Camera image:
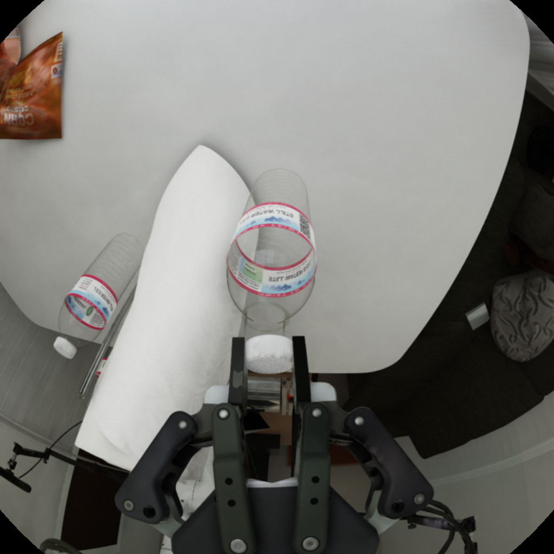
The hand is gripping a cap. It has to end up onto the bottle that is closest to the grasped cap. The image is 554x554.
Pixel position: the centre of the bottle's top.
(264, 332)
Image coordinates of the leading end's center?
(269, 346)
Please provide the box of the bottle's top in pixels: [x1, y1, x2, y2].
[243, 320, 284, 343]
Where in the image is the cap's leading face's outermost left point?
(243, 345)
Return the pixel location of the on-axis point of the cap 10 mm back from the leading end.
(269, 362)
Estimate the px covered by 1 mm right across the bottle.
1.8
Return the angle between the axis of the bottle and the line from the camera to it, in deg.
55
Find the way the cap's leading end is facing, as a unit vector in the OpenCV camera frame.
[-0.03, -0.74, 0.68]
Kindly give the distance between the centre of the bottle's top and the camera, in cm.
13.7 cm
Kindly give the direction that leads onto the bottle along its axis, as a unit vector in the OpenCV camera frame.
[0.05, -0.67, 0.74]
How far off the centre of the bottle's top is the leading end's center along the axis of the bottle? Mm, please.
4.4 mm
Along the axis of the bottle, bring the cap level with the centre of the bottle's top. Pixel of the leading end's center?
(269, 340)
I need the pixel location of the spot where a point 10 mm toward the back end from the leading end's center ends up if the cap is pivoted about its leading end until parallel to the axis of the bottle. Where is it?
(268, 362)
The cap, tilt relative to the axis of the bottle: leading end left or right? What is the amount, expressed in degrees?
5 deg left
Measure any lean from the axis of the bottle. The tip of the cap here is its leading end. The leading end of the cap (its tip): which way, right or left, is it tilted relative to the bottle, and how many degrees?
Left, 5°
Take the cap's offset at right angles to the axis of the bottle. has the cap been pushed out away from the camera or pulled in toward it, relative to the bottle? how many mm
pushed out away from the camera, 6.6 mm
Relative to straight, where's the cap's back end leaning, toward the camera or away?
It's leaning away from the camera.
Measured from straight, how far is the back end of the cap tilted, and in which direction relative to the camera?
5°, away from the camera
